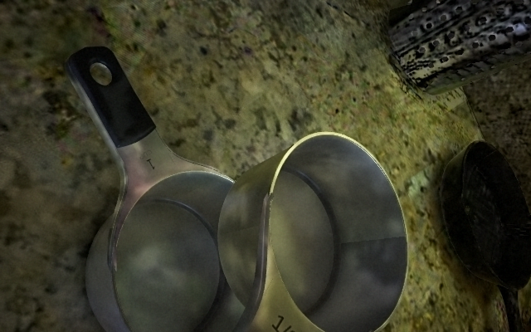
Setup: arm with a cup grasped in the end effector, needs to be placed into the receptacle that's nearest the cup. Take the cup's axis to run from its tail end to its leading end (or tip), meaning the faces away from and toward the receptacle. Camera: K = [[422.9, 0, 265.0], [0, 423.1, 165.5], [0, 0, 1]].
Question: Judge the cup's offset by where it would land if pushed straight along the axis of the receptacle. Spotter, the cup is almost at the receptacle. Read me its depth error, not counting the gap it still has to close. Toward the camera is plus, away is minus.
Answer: -13.7 mm
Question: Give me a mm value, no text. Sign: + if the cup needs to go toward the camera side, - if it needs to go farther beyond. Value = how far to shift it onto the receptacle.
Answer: 13.7
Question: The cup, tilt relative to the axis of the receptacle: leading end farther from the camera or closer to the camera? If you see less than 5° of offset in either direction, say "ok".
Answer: ok
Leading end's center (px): x=282, y=240
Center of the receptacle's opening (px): x=208, y=262
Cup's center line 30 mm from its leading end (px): x=337, y=232
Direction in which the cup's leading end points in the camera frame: [-0.62, 0.23, 0.75]
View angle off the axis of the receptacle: 32°
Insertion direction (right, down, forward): [-0.64, 0.25, 0.73]
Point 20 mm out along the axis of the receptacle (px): x=234, y=258
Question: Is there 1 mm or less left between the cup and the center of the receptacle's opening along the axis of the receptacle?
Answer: No
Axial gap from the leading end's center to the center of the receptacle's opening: 35.8 mm
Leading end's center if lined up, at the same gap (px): x=258, y=255
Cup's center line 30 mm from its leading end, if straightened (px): x=338, y=230
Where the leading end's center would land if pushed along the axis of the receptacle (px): x=231, y=249
